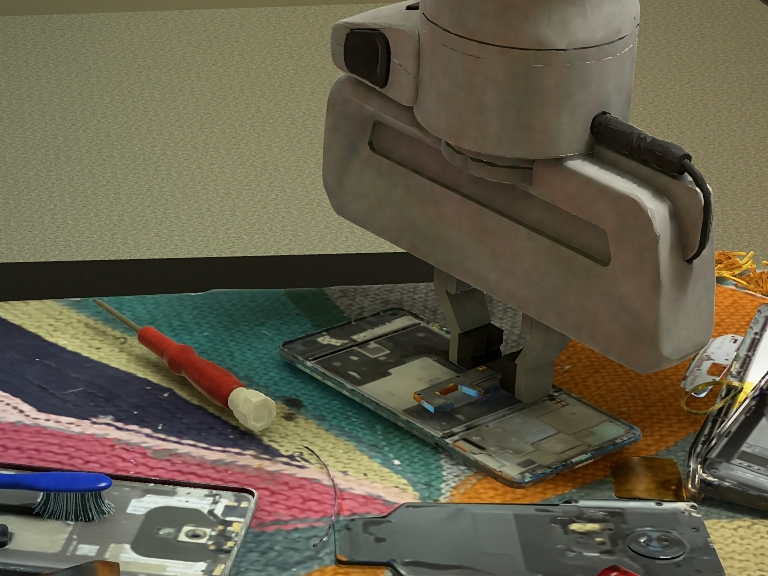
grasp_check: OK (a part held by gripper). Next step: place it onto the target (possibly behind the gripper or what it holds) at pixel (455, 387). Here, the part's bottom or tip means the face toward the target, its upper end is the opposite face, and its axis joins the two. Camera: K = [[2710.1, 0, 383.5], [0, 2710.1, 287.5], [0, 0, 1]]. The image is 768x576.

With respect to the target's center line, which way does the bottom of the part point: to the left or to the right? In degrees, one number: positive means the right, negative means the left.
+1
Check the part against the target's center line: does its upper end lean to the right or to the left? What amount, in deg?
Left, 1°
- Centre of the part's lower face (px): [480, 384]
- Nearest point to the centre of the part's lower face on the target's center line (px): [456, 380]
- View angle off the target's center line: 63°
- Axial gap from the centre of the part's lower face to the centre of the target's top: 3 mm
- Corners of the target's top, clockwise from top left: [271, 344], [401, 302], [649, 433], [517, 485]
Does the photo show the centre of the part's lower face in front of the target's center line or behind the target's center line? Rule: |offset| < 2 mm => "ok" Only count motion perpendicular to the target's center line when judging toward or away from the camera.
ok
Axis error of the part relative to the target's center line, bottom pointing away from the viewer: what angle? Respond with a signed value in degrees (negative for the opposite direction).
+1
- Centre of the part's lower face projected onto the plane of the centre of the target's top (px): [479, 391]
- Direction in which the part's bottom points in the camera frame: [-0.04, 0.90, 0.44]
